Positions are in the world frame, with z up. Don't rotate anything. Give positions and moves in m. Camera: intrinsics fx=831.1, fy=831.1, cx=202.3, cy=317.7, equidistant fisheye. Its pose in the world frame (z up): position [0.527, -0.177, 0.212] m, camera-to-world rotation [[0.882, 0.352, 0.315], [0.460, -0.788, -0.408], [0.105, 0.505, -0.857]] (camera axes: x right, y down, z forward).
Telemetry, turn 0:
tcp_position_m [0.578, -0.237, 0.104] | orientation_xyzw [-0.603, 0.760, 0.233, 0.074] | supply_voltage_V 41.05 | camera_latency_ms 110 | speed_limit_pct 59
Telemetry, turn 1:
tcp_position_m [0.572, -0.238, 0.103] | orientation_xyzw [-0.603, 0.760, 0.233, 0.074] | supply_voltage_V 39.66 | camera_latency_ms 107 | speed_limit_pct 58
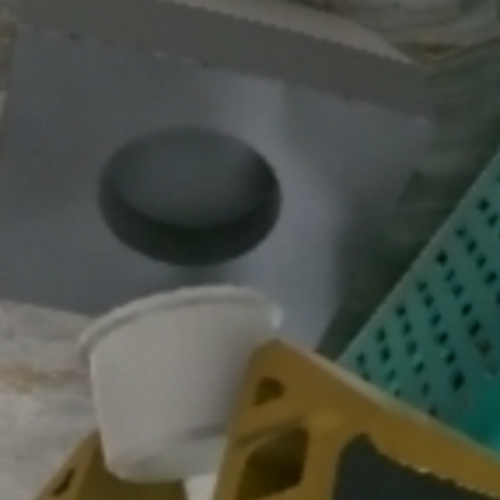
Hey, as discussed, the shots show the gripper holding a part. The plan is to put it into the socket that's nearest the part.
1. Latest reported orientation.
[-0.603, 0.760, 0.233, 0.074]
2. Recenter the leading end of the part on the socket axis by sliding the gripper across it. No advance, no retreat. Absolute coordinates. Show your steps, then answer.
Now at [0.572, -0.238, 0.103]
Move by [0.003, -0.006, -0.002]
x: 0.572 + 0.003 = 0.575
y: -0.238 - 0.006 = -0.244
z: 0.103 - 0.002 = 0.101
Answer: [0.575, -0.244, 0.101]
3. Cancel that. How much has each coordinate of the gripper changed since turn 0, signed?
[-0.006, -0.001, -0.001]
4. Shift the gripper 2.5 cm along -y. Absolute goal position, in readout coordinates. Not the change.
[0.572, -0.263, 0.103]
